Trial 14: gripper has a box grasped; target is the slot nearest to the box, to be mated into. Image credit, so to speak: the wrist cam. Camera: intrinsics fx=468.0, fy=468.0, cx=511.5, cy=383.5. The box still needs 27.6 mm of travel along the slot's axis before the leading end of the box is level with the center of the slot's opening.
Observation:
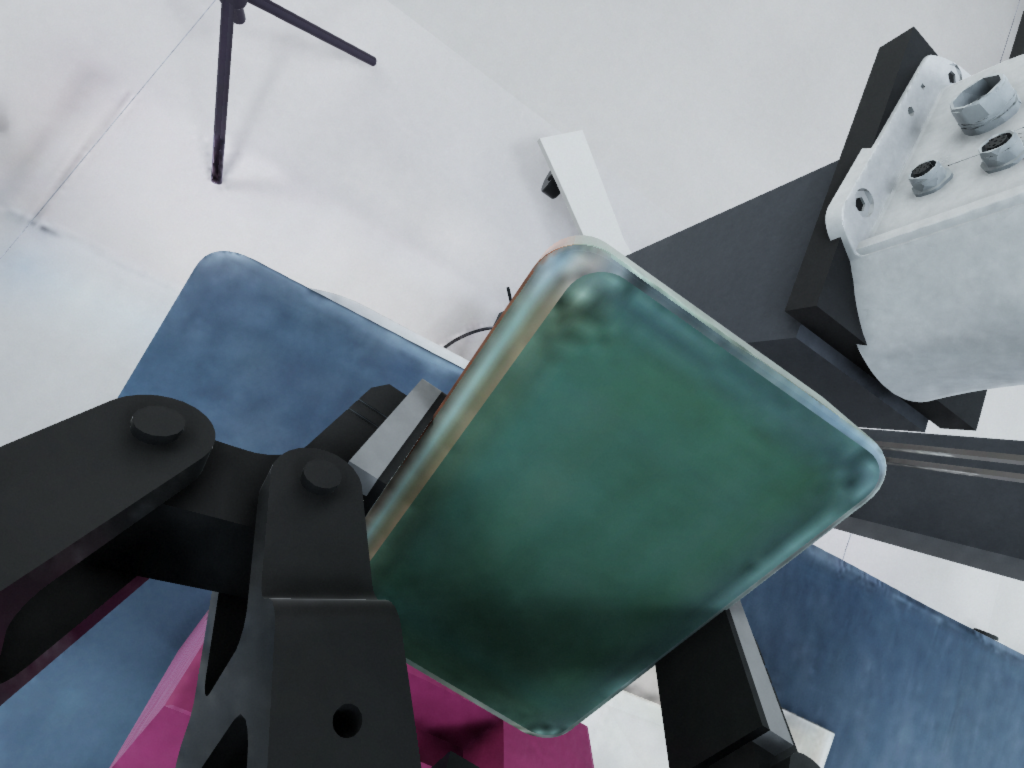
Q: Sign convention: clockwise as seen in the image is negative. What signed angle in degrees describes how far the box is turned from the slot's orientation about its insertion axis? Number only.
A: -9

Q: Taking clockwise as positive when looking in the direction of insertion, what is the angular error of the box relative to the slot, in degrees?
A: 9°

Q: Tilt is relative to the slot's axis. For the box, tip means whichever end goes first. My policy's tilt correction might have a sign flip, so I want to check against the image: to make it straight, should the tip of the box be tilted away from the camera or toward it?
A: The tip should be tilted toward the camera.

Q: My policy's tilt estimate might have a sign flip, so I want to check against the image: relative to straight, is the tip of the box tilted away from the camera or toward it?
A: The tip is tilted away from the camera.

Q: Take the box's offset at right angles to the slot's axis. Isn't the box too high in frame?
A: Yes

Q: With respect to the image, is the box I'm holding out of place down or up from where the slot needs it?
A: up

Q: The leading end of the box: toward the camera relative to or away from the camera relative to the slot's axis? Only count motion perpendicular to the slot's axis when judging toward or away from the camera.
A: Toward
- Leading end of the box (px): (441, 645)
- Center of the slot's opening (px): (404, 709)
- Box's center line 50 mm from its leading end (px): (545, 532)
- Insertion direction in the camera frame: [-0.64, 0.70, 0.30]
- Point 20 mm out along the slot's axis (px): (445, 674)
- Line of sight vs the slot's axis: 41°
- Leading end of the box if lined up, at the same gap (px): (461, 660)
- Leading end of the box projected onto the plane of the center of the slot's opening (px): (384, 695)
